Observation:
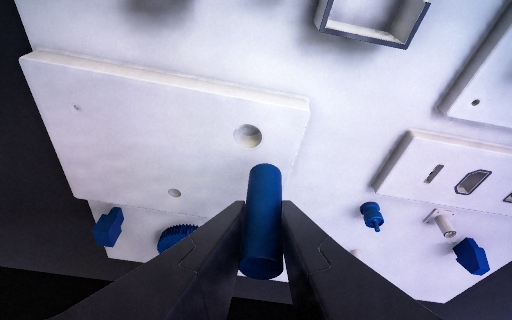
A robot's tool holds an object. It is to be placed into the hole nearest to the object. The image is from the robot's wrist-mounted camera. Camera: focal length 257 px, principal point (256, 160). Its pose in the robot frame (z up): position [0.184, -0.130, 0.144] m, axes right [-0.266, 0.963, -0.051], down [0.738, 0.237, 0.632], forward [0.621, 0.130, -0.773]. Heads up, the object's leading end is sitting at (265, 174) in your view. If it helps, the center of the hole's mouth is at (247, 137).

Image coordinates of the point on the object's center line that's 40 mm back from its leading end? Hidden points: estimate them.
(261, 246)
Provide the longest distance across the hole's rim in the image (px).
29 px
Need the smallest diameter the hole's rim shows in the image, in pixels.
24 px
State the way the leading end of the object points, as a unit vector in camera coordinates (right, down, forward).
[0.06, -0.63, 0.77]
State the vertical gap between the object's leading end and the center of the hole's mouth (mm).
28.9 mm
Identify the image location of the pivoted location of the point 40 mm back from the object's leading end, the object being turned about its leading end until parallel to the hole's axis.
(263, 246)
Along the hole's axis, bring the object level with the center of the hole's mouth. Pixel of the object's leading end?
(266, 141)
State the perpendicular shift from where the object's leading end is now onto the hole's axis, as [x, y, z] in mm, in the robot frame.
[0.2, -11.6, 0.0]
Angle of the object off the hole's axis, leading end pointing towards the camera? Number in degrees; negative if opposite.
0
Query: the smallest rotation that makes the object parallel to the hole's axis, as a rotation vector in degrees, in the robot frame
[-1, 0, 0]
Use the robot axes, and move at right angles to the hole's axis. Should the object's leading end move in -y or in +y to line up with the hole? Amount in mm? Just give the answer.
-y, 11.6 mm
